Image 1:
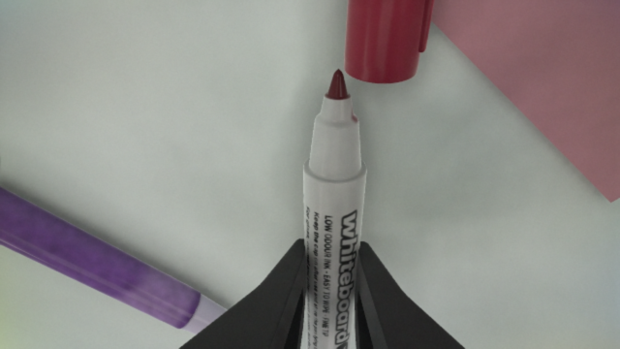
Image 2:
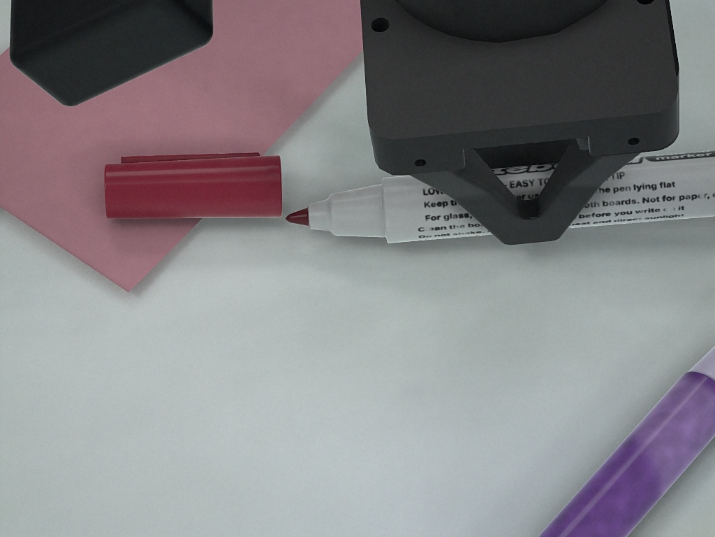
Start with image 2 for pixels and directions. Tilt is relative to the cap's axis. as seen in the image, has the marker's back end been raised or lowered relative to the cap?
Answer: it's been raised.
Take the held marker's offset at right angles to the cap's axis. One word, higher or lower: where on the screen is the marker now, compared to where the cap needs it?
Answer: lower
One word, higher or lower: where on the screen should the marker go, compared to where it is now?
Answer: higher
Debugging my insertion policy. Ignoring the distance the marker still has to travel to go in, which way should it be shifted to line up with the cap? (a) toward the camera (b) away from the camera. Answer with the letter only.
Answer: b
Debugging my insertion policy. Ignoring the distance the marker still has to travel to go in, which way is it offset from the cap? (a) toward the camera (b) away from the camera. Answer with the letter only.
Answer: a
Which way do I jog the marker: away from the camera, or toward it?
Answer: away
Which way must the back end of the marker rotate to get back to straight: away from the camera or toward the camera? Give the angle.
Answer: Away from the camera, 5°
